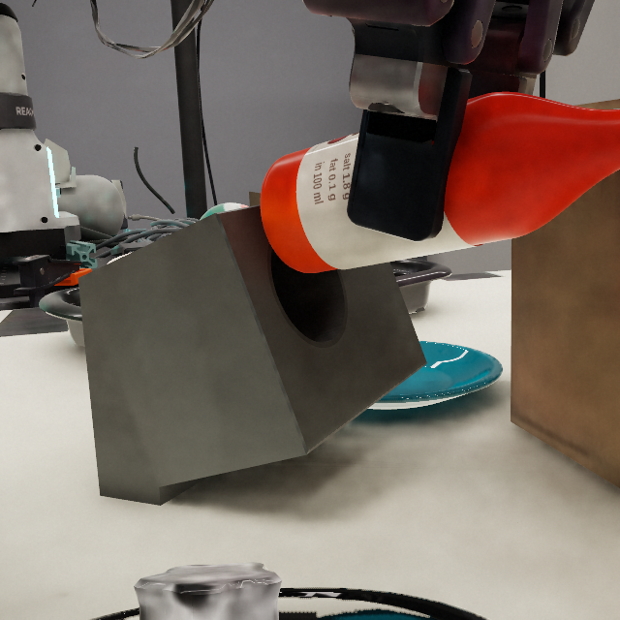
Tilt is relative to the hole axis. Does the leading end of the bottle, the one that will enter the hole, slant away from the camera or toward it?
away
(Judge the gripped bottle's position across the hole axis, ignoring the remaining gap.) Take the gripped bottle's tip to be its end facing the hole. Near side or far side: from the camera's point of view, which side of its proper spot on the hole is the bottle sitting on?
Near side
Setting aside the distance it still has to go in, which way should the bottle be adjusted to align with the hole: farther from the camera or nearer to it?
Farther
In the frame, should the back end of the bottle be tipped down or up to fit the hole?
up
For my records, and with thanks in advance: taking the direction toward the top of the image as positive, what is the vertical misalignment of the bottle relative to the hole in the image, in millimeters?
+19.4 mm
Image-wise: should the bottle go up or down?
Down
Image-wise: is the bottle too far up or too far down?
Too far up
